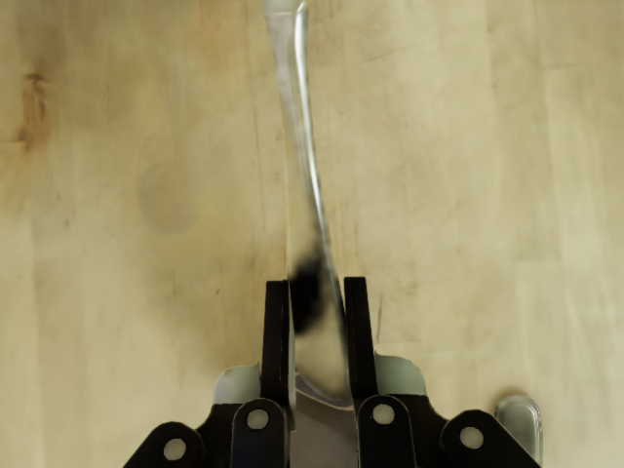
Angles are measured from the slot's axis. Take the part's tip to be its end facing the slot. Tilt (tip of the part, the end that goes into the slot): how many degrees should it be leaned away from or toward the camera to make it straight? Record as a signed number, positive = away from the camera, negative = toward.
-14°

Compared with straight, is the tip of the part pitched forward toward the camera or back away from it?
The tip is pitched back away from the camera.

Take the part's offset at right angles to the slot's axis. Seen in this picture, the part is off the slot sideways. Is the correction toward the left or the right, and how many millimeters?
Toward the left, 0.7 mm

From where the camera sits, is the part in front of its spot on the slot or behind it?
in front
